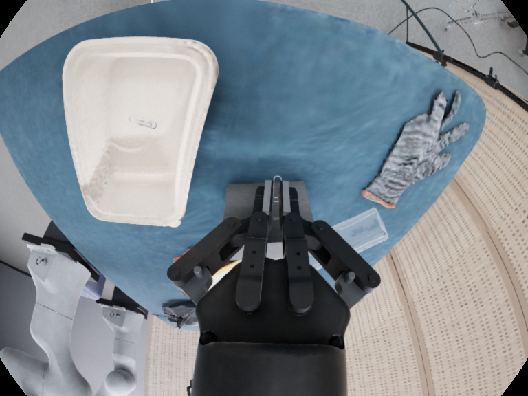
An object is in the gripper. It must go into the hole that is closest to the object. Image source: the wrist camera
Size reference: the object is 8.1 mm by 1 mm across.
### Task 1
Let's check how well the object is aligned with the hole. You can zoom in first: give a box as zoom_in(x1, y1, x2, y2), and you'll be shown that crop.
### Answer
zoom_in(230, 160, 330, 260)
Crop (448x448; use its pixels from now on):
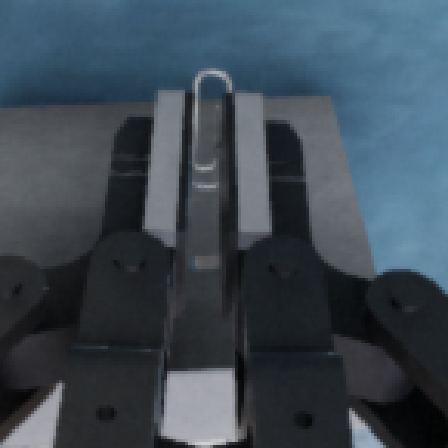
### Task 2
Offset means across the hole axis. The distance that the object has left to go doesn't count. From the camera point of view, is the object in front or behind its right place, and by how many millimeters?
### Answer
Behind, 2 mm
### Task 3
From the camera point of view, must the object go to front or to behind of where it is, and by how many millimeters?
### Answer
To front, 2 mm
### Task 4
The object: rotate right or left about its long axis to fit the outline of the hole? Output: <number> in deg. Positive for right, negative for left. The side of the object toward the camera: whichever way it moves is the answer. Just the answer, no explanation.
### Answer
7.0
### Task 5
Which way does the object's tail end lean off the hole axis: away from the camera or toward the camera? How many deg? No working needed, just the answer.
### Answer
Away, 3.0°
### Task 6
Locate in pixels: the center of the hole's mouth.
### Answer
[218, 262]
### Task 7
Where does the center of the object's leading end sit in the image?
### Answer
[204, 188]
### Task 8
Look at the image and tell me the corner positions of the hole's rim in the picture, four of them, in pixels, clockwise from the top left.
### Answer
[193, 257], [241, 254], [243, 267], [194, 269]
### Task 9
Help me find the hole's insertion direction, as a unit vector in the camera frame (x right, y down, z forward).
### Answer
[0.00, 0.69, 0.73]
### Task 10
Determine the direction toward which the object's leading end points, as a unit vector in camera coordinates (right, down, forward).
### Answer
[0.00, 0.72, 0.69]
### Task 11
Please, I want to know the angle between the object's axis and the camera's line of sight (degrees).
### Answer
45.2°
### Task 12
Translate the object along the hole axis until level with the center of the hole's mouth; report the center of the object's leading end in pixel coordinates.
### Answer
[200, 254]
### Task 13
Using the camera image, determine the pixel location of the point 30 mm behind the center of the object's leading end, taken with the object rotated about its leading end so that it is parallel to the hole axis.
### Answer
[210, 75]
